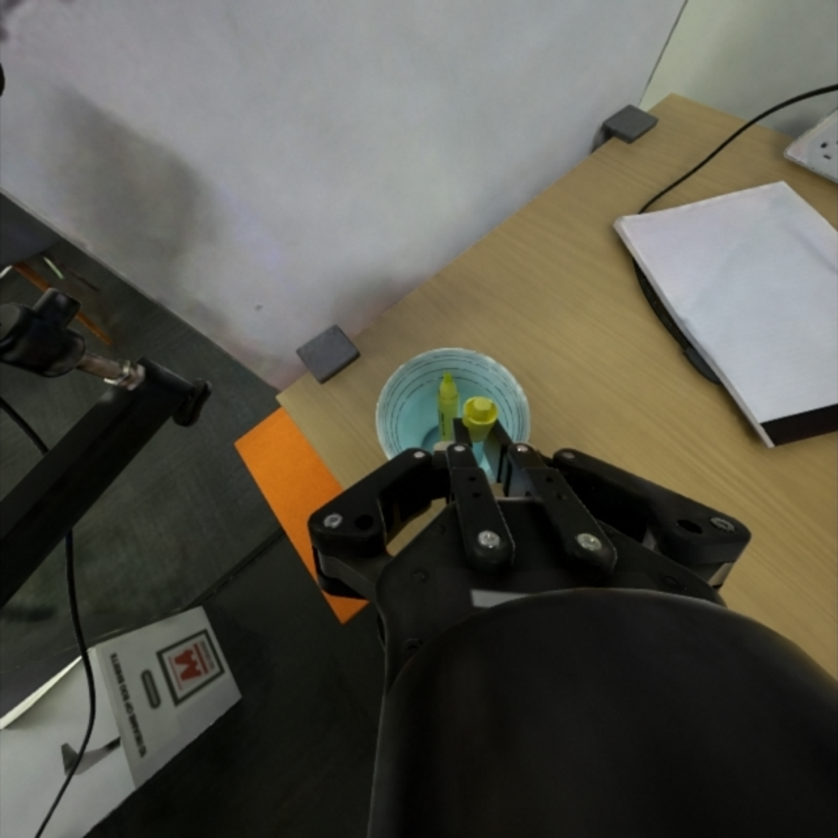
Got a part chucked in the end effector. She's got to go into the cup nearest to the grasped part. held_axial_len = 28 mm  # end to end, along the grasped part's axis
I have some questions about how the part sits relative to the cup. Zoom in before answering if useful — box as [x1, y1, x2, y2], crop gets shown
[320, 290, 720, 690]
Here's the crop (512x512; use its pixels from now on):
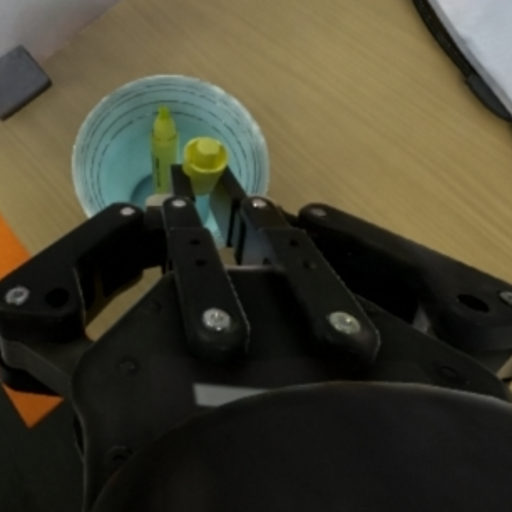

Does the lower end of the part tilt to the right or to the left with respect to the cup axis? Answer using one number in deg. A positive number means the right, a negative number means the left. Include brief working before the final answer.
Lower end at [198, 182]
20 mm back along its center line: [205, 157]
If it were straight, that would be at [202, 169]
The difference has a component of 1.8 px to the right
At about 2.44 px/mm, that's 1.8 / 2.44 = 0.7 mm
Its back end leans asin(0.7 / 20) = 2° that way, so its lower end points to the left
Final answer: -2

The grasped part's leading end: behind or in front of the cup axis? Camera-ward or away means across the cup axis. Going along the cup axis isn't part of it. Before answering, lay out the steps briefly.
Lower end at [198, 182], cup at [167, 159]
Gap along the axis ≈ 3.3 mm
Pushed straight in, it lands at [197, 184]
Its miss has a component of 20.7 px toward the viewer
Scale that way ≈ 1.97 px/mm
Offset = 20.7 / 1.97 = 10.5 mm
Final answer: In front

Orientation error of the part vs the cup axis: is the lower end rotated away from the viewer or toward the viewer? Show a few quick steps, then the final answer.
If it were straight, the part would be seen about 17° from end-on
It's seen about 33° from end-on
Its back end leans 33 - 17 = 16° away from the viewer, so its lower end points toward the viewer
Final answer: Toward
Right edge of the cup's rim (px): [264, 171]
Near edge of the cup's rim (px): [153, 253]
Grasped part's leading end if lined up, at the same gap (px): [167, 157]
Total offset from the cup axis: 19.1 mm
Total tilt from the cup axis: 16°
